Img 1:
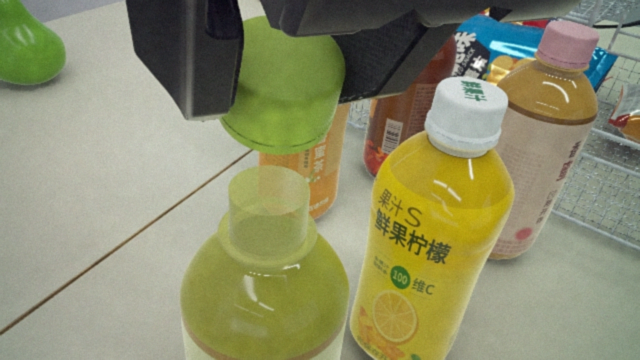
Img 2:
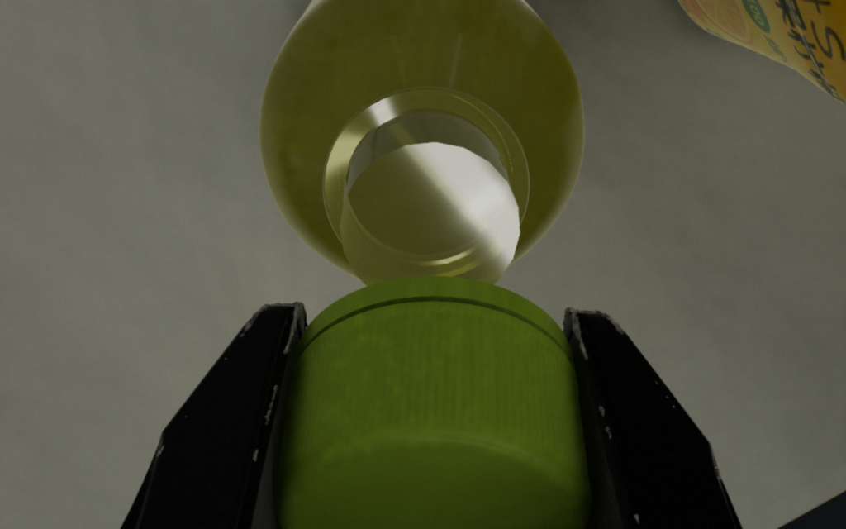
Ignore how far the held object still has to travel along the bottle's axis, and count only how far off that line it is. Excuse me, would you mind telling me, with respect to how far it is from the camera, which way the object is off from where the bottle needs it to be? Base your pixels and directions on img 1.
Too near the camera

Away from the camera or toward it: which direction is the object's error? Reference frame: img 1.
Toward the camera.

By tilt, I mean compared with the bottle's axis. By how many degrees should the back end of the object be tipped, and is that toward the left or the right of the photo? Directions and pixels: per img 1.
4°, toward the left.

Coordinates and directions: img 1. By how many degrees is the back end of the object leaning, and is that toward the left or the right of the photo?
4°, toward the right.

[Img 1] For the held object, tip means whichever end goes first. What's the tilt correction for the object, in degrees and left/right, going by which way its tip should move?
4° right

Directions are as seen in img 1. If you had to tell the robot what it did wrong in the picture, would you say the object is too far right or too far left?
I'd say it's too far right.

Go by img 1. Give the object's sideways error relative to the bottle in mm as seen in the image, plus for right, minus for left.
+1.0 mm

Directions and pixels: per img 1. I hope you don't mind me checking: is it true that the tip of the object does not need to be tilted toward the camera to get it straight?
No

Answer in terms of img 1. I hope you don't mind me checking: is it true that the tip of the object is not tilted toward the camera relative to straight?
Yes

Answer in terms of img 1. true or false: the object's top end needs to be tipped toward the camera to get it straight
false
